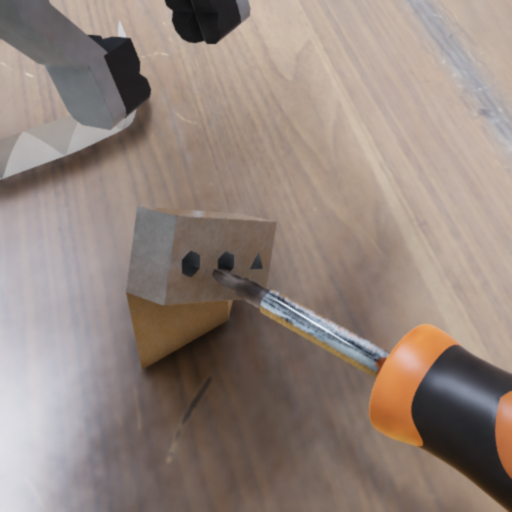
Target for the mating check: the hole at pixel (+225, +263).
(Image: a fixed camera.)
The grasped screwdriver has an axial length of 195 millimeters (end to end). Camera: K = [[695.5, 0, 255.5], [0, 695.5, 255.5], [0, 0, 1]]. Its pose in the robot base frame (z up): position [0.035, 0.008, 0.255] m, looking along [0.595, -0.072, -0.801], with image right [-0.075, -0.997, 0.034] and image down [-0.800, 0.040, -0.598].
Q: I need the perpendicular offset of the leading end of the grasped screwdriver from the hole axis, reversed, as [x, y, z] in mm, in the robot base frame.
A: [5.4, -7.2, -4.7]

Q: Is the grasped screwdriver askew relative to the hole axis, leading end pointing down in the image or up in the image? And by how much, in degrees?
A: Up, 10 degrees

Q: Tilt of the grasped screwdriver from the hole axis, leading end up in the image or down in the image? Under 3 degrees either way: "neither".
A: Up

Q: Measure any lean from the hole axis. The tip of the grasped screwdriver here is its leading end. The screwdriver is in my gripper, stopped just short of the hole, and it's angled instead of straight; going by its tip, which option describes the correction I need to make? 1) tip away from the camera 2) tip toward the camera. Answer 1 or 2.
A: 1

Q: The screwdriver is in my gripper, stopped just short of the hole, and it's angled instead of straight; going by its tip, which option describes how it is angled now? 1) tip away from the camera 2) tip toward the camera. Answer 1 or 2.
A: 2

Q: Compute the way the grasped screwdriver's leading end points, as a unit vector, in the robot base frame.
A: [0.69, 0.68, -0.25]

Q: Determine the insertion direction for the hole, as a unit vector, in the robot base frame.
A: [0.59, 0.70, -0.41]

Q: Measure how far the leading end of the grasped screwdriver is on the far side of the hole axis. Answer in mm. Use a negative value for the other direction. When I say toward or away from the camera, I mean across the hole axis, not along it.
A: -9

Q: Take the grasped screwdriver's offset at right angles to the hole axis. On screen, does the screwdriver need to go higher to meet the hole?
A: Yes

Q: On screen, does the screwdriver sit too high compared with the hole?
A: No

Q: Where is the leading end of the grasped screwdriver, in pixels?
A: [214, 271]

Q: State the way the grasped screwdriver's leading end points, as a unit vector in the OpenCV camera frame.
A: [-0.73, -0.37, 0.57]

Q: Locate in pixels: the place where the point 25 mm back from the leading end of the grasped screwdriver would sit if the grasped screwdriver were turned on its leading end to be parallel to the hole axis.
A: [271, 288]

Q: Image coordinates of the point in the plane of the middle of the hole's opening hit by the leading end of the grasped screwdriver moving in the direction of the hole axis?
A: [205, 269]
